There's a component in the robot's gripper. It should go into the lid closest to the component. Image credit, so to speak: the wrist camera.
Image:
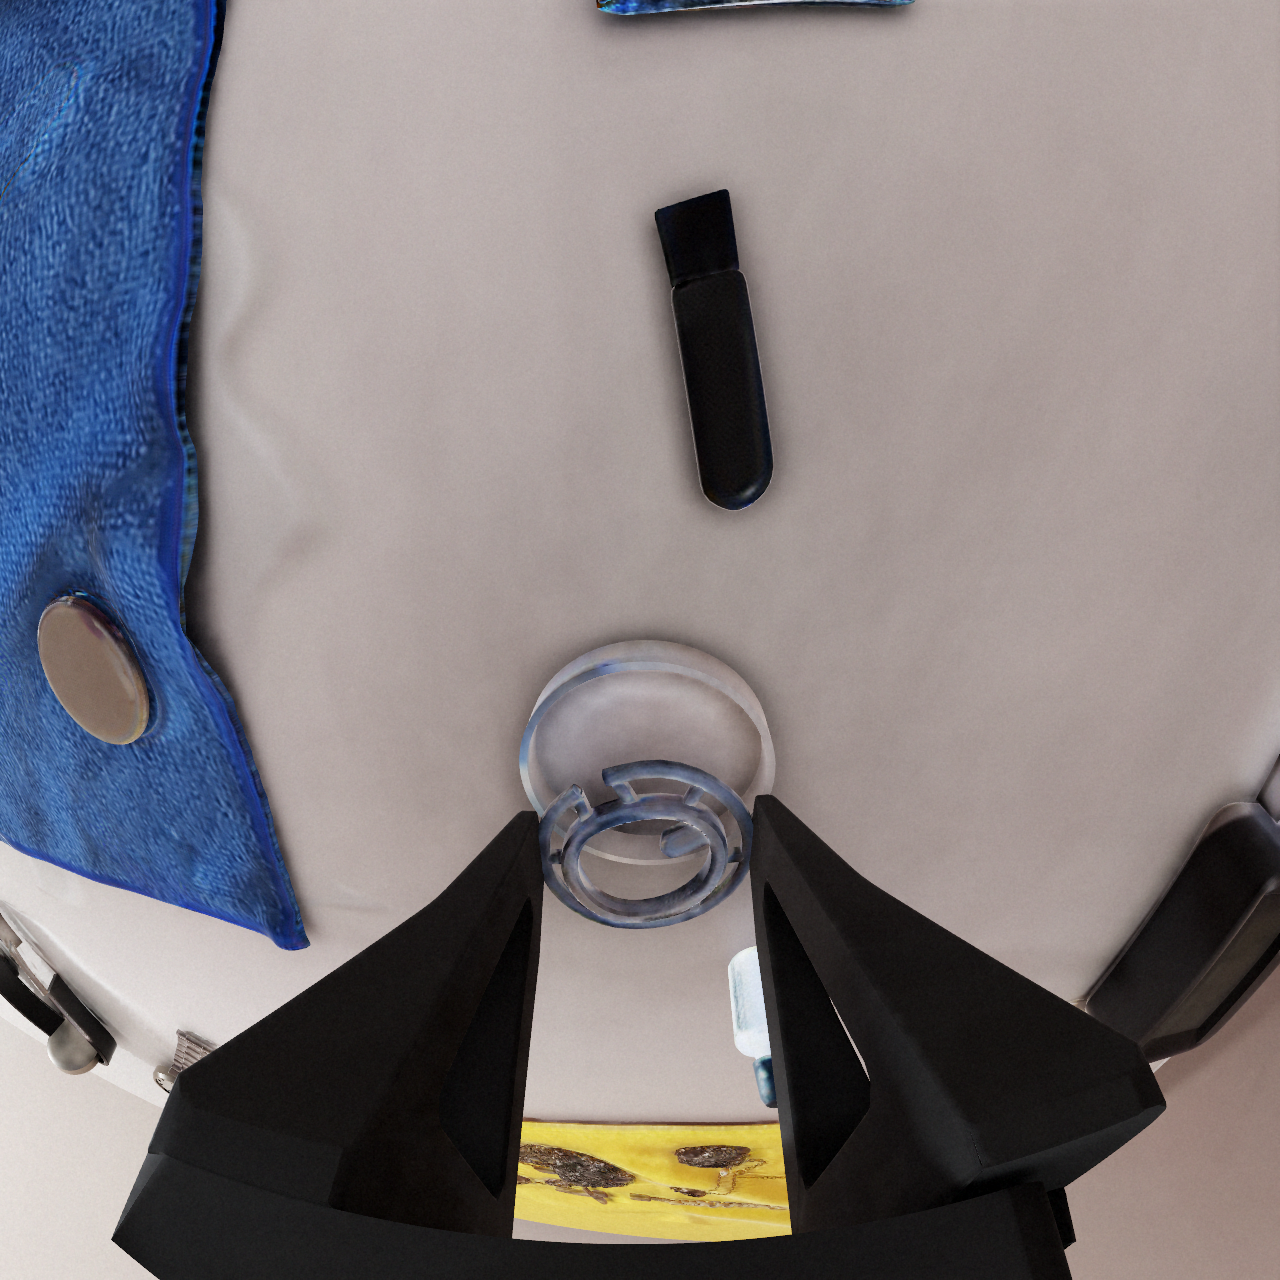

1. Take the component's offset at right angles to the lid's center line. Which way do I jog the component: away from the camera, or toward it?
toward
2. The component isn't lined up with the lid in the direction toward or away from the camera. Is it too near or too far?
Too far
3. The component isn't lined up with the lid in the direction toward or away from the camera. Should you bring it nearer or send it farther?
Nearer
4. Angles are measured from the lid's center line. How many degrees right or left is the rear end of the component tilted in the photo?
3° right.
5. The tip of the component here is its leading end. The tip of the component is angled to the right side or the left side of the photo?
It is angled to the left side.
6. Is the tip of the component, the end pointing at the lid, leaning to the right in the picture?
No
